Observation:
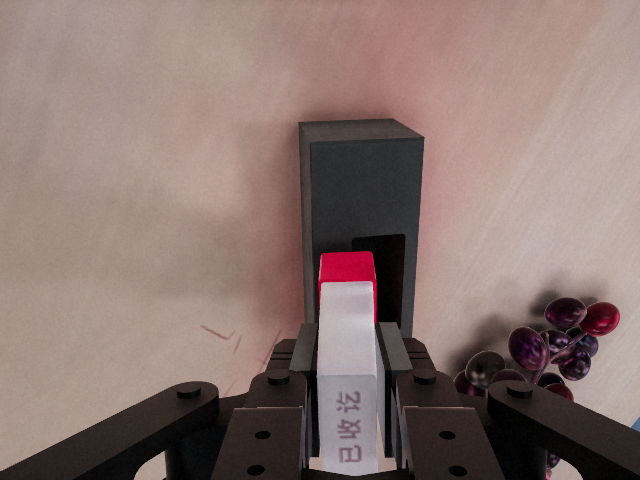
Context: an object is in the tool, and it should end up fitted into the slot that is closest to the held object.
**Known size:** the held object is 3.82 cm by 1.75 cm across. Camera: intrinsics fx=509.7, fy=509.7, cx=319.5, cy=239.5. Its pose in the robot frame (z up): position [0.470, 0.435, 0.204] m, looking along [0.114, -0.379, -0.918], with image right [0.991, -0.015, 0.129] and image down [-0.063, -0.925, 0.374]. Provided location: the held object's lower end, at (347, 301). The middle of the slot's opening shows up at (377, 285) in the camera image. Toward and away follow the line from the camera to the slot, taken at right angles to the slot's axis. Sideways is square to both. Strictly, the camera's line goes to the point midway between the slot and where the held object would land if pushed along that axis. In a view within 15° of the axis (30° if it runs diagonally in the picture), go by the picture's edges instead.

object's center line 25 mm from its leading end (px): (348, 340)
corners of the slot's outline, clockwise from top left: (351, 237), (405, 233), (400, 330), (350, 334)
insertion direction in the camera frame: [-0.13, -0.37, 0.92]
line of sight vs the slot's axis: 31 deg
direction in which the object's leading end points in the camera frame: [0.04, -0.37, 0.93]
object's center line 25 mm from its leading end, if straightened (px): (362, 341)
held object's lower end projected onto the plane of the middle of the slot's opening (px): (343, 289)
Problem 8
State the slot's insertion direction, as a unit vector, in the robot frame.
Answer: [0.00, 0.00, -1.00]
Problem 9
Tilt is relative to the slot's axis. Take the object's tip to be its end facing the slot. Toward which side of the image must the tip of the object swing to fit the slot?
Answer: Left
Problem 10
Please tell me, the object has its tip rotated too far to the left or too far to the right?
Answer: Too far to the right.
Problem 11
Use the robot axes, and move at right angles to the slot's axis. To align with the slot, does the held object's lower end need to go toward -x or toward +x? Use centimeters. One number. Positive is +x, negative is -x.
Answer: +1.27
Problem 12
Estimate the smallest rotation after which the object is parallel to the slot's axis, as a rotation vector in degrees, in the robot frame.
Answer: [1, 10, 0]
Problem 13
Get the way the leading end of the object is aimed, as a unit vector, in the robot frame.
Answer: [0.17, -0.01, -0.99]
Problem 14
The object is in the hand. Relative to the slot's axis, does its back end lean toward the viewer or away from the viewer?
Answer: toward
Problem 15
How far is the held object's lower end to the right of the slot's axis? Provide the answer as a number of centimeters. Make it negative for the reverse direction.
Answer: -1.19
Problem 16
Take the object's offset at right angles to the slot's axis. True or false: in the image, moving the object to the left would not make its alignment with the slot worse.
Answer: False
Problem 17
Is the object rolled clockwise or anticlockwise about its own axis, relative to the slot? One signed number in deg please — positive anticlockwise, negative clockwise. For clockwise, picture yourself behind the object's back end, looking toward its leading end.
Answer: +1
